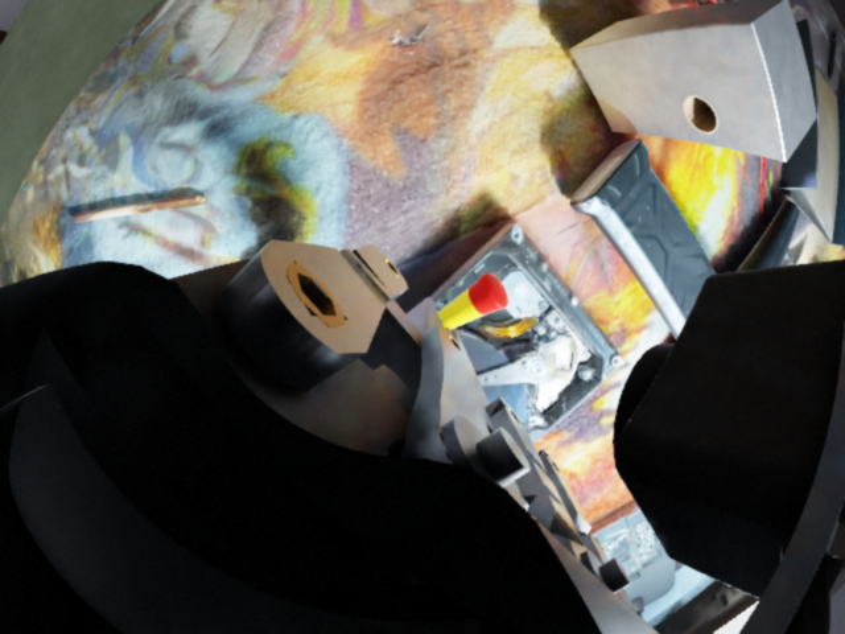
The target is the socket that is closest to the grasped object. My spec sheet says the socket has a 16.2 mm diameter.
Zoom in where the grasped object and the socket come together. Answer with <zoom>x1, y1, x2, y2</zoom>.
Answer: <zoom>420, 0, 800, 380</zoom>
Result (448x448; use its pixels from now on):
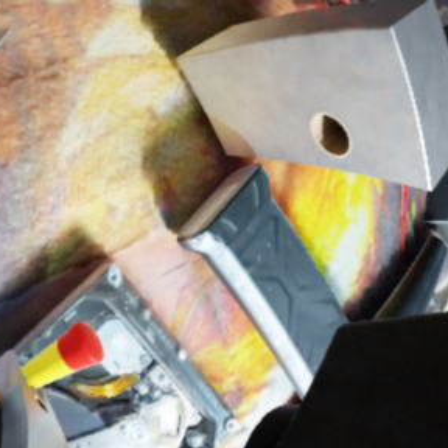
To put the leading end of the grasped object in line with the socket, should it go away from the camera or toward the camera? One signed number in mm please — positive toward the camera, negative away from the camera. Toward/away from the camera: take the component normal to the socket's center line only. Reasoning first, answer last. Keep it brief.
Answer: Leading end at (93, 339), socket at (330, 135)
Gap along the axis ≈ 116.3 mm
Pushed straight in, it lands at (331, 136)
Its miss has a component of 0.2 px away from the camera
Scale that way ≈ 1.78 px/mm
Offset = 0.2 / 1.78 = 0.1 mm
Answer: 0.1
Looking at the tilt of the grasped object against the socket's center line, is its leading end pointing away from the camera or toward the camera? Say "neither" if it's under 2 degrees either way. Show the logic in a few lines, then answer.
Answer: If it were straight, the grasped object would be seen about 85° from end-on
It's seen about 112° from end-on
Its rear end leans 112 - 85 = 27° away from the camera, so its leading end points toward the camera
Answer: toward
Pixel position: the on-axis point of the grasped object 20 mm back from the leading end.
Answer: (40, 370)
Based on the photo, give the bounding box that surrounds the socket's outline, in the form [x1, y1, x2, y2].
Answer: [312, 114, 349, 155]
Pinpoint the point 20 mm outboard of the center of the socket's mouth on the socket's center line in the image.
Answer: (302, 160)
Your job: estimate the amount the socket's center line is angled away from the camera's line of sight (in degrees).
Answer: 44 degrees
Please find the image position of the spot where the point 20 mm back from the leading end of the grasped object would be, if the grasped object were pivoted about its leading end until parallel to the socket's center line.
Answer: (38, 384)
